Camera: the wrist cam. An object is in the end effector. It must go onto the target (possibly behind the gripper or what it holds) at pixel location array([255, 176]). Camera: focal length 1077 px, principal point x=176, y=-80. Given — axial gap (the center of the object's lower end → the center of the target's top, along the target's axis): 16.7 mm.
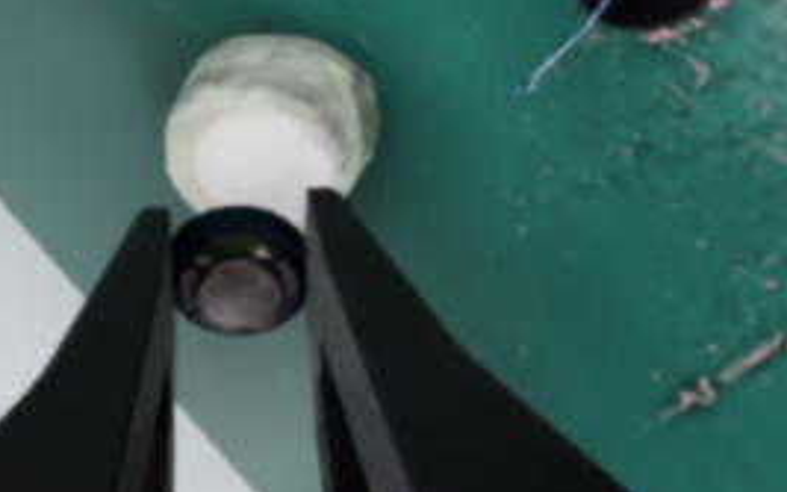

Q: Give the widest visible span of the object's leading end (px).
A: 149
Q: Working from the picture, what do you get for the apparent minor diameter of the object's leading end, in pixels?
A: 113
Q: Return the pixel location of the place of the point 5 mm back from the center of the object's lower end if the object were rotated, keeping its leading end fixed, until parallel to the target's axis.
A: x=228, y=296
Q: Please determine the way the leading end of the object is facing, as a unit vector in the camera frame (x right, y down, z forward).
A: [0.02, -0.44, 0.90]
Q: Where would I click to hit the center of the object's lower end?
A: x=238, y=262
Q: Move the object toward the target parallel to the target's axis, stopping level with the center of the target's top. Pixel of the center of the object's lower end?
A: x=265, y=165
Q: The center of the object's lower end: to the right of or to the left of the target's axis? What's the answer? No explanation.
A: Right
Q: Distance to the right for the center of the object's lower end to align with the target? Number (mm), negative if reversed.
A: -0.8
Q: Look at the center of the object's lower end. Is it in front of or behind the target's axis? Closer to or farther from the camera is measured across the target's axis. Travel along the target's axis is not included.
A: In front
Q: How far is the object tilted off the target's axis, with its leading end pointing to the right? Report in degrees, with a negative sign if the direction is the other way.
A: -13
